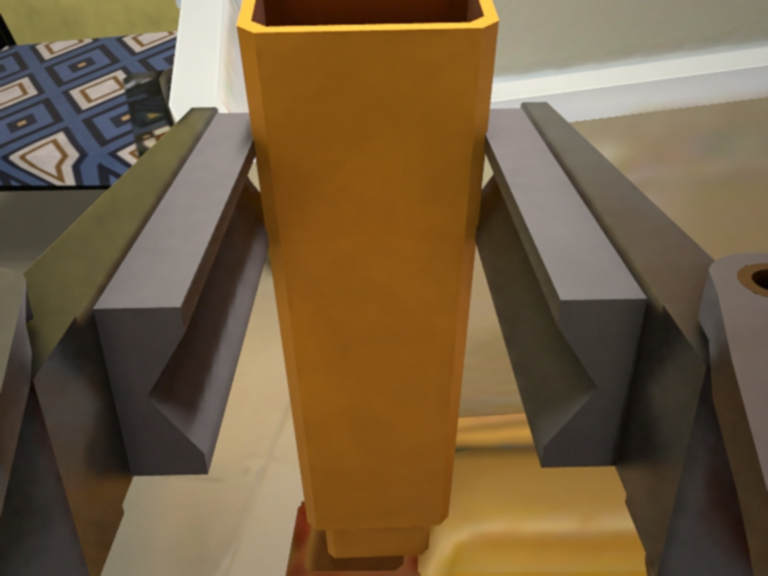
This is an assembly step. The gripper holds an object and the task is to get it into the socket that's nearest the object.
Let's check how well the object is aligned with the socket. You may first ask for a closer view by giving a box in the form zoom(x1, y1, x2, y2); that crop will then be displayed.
zoom(170, 186, 560, 576)
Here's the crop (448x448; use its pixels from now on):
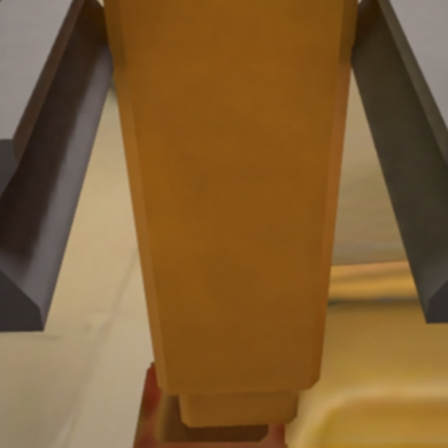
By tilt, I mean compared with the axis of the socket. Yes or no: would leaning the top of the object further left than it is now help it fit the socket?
yes
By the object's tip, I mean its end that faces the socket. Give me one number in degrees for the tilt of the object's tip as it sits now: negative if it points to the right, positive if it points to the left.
+9°
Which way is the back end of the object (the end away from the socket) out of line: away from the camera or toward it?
Toward it
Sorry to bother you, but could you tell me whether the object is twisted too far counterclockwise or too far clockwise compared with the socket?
Counterclockwise
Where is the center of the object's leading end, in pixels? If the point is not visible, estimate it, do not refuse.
[238, 392]
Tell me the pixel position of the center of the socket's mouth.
[213, 407]
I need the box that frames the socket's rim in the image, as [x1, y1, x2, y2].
[151, 373, 272, 443]
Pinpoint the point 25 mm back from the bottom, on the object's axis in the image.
[237, 331]
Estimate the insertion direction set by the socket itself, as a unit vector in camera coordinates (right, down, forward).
[0.17, 0.72, 0.67]
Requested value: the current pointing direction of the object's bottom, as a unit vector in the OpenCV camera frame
[0.00, 0.73, 0.68]
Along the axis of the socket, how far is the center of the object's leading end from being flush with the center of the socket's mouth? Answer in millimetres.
5 mm
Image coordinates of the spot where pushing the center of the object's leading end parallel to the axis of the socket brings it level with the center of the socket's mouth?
[242, 403]
